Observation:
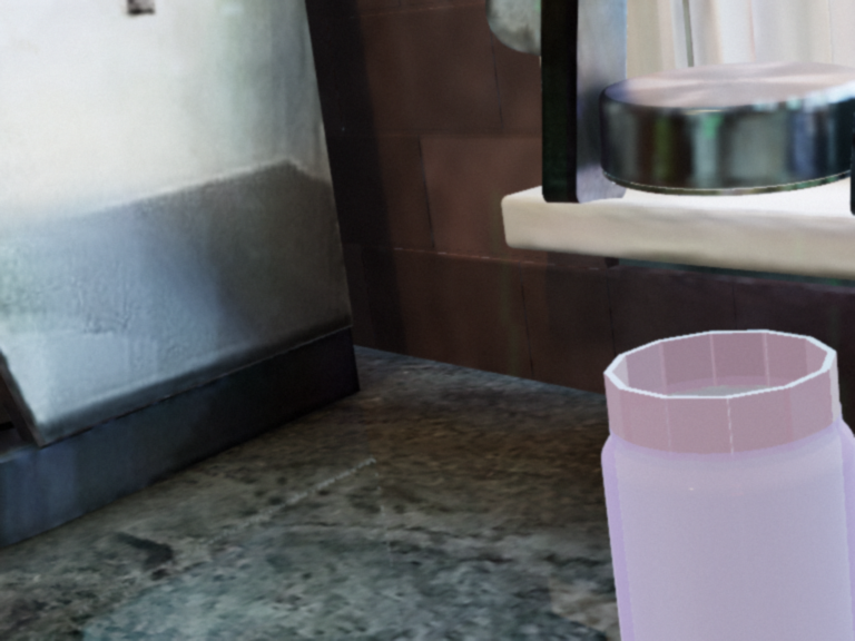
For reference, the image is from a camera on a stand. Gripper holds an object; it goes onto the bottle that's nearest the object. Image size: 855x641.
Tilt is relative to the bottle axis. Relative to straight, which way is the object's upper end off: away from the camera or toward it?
Its upper end is off toward the camera.
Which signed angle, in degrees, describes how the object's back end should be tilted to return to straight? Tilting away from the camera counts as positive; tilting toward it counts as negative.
+4°
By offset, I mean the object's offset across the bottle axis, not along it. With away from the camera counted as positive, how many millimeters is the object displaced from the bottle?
7.9 mm
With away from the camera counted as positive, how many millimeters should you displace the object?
-7.9 mm
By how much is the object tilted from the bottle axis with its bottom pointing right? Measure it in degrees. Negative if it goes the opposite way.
-3
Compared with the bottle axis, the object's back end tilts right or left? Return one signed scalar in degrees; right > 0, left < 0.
3
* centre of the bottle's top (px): (718, 362)
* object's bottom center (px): (734, 164)
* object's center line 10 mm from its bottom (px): (733, 105)
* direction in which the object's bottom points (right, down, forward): [0.10, 0.94, 0.32]
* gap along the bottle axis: 32.1 mm
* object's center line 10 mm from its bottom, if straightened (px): (730, 105)
